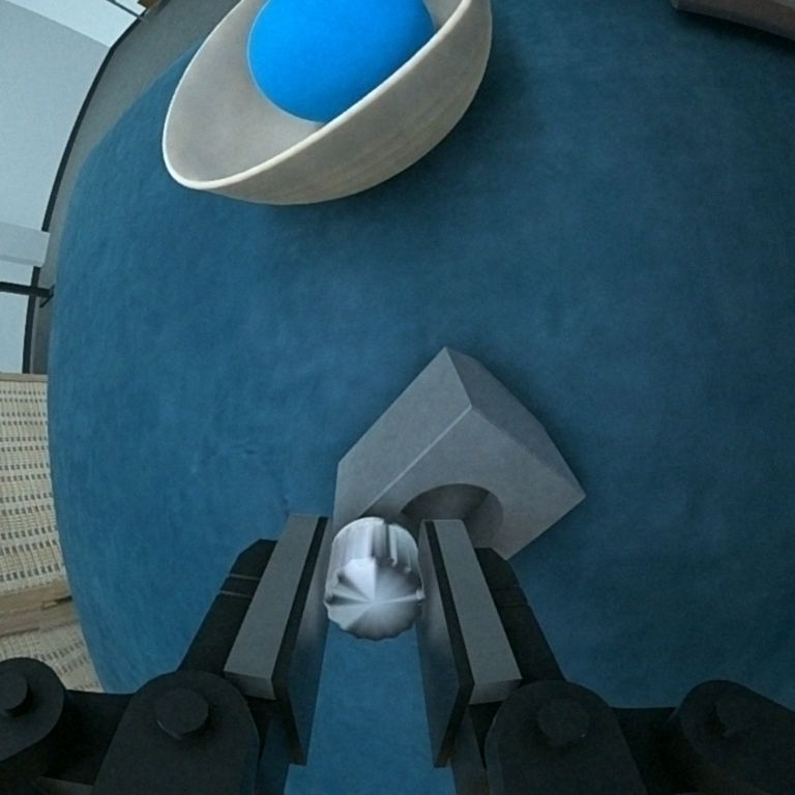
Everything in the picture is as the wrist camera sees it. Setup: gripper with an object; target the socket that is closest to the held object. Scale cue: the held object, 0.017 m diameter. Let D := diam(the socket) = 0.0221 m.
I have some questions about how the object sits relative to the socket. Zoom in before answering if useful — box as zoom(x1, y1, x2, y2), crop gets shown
zoom(140, 330, 580, 770)
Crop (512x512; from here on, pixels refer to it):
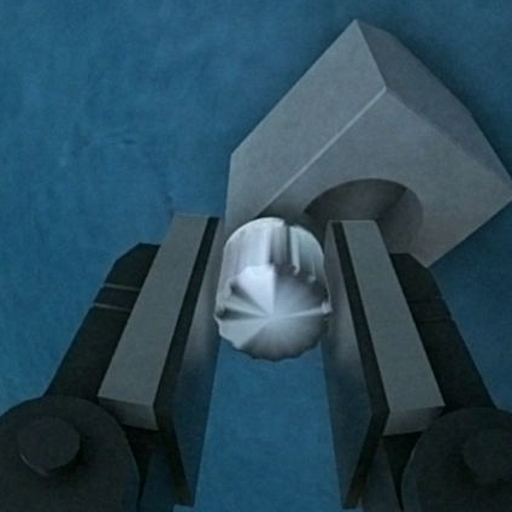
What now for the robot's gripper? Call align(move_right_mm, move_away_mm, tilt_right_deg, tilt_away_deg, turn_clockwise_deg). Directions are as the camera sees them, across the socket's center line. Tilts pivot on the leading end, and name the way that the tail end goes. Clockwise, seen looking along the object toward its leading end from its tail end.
align(15.6, -1.0, -3, 28, 0)
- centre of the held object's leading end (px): (272, 265)
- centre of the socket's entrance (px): (361, 226)
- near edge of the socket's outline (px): (359, 179)
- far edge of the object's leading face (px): (280, 309)
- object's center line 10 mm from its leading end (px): (272, 291)
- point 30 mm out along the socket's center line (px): (395, 384)
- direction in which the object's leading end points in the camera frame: [-0.06, 0.00, 1.00]
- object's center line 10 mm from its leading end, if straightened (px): (274, 315)
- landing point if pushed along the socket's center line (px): (272, 241)
